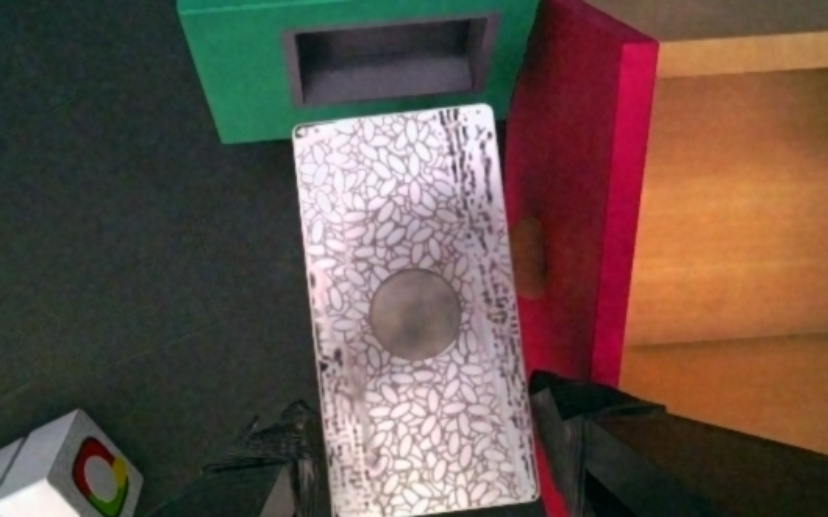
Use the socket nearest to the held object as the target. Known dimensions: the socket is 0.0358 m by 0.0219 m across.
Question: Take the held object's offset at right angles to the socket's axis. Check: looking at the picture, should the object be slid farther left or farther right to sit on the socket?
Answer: Farther right

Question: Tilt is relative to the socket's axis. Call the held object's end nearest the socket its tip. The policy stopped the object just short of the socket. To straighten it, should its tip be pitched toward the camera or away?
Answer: Its tip should be pitched away from the camera.

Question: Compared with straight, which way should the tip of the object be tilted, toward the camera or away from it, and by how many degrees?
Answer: Away from the camera, 21°

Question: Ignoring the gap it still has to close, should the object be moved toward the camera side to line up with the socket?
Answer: No
